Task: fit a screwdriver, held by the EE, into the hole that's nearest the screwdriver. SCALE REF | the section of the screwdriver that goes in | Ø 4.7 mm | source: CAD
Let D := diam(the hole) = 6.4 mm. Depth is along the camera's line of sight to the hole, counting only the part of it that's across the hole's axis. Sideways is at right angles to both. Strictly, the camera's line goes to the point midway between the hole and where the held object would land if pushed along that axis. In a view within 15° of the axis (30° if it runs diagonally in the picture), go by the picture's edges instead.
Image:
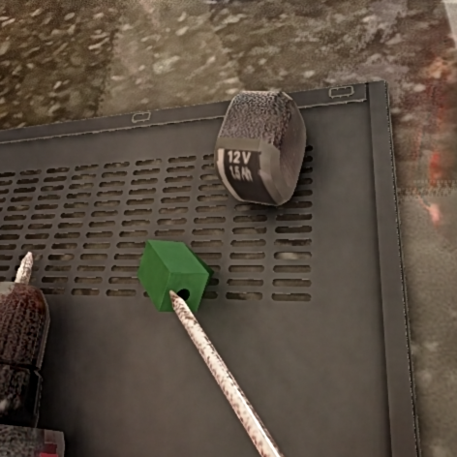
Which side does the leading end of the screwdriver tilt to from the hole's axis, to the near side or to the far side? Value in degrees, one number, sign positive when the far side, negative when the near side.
3.1
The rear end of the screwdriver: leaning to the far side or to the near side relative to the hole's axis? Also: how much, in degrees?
Near side, 3.1 degrees
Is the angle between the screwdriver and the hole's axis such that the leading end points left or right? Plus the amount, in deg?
Right, 1.4 degrees
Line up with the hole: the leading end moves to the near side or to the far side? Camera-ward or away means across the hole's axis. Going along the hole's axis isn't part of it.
Far side
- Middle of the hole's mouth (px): (182, 295)
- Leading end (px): (170, 291)
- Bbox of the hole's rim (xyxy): [175, 288, 189, 302]
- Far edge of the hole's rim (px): (186, 300)
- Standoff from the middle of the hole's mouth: 4 mm
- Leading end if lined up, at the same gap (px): (186, 301)
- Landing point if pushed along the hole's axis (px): (166, 285)
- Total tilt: 3.4 degrees
